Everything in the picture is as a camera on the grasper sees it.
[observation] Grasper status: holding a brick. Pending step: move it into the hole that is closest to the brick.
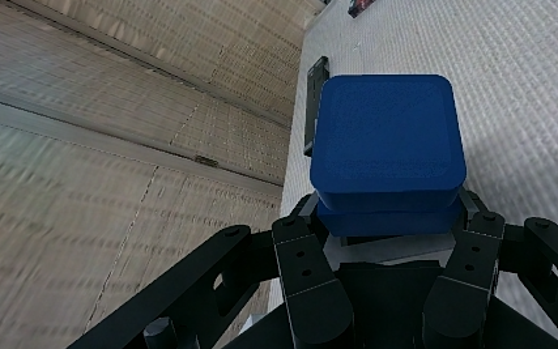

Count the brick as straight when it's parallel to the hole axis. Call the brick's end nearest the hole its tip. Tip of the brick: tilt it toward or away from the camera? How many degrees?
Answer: Toward, 9.8°
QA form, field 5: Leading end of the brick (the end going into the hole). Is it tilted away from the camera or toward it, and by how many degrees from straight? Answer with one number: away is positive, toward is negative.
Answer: 9.8°
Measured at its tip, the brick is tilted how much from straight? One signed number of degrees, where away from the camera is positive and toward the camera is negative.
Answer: +9.8°
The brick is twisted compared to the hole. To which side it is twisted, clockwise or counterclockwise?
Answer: Clockwise
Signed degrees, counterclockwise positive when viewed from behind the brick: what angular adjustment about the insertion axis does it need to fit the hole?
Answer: +8.9
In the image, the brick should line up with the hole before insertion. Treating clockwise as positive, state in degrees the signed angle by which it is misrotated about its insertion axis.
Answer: +8.9°
